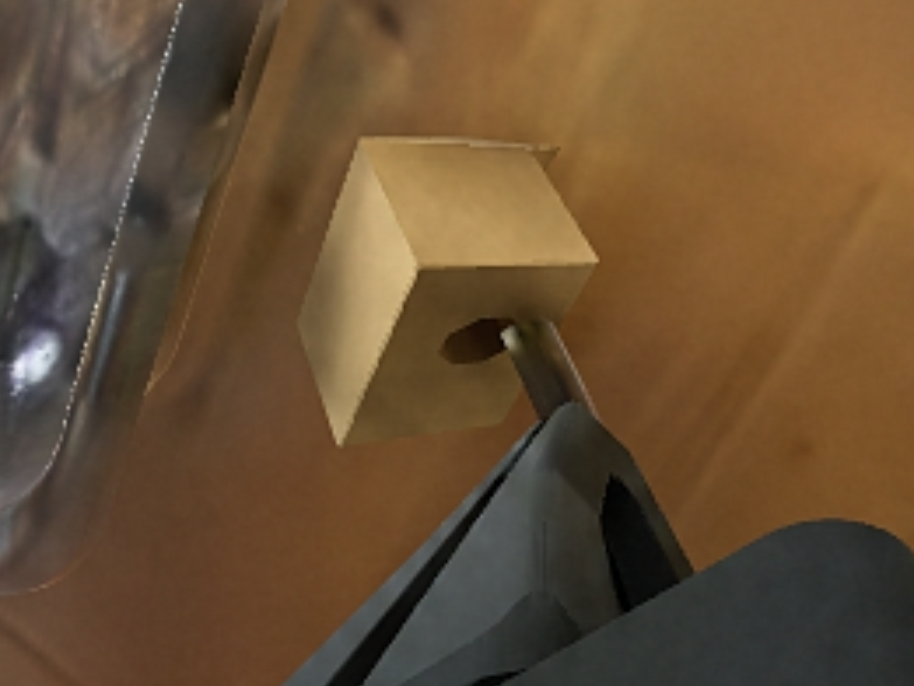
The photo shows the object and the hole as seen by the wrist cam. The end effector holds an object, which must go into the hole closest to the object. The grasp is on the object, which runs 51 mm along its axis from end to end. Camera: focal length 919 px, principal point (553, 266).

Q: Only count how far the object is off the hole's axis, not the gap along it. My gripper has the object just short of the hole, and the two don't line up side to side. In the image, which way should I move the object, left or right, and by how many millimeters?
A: Left, 7.9 mm
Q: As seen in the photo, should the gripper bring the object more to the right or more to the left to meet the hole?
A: It should bring it more to the left.
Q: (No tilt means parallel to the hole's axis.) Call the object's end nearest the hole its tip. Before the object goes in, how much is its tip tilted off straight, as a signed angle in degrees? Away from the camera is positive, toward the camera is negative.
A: -8°
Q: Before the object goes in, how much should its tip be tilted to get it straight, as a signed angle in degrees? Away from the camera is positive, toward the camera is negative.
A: +8°
